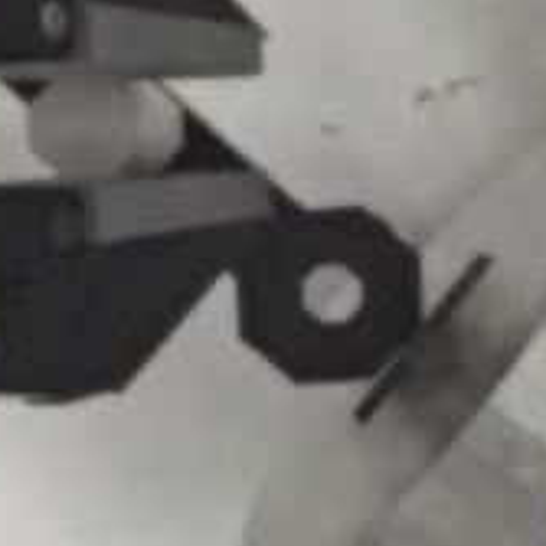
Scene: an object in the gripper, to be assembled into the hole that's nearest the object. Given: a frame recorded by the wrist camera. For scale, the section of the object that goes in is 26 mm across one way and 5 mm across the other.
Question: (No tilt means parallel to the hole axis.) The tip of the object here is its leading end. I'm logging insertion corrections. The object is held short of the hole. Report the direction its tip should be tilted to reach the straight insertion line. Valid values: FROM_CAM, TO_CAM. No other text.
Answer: FROM_CAM
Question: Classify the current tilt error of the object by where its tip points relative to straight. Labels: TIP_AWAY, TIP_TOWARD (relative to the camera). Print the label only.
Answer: TIP_TOWARD
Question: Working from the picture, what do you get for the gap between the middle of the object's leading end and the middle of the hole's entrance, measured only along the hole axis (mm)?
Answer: 2
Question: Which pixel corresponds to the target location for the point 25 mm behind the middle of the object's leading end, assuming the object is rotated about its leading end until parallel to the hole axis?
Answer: (260, 249)
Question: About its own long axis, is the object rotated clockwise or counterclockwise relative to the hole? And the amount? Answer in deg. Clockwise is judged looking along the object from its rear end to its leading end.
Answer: 11 degrees clockwise
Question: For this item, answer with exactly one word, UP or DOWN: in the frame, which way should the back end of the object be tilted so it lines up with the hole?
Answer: DOWN
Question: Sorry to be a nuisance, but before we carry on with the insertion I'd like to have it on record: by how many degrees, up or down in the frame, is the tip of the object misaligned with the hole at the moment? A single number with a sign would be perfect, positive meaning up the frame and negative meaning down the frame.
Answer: -4°
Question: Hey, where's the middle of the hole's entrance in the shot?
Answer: (423, 335)
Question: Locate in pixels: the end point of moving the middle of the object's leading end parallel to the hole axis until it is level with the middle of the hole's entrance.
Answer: (408, 357)
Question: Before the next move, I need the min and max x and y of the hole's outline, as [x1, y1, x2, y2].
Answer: [351, 252, 496, 427]
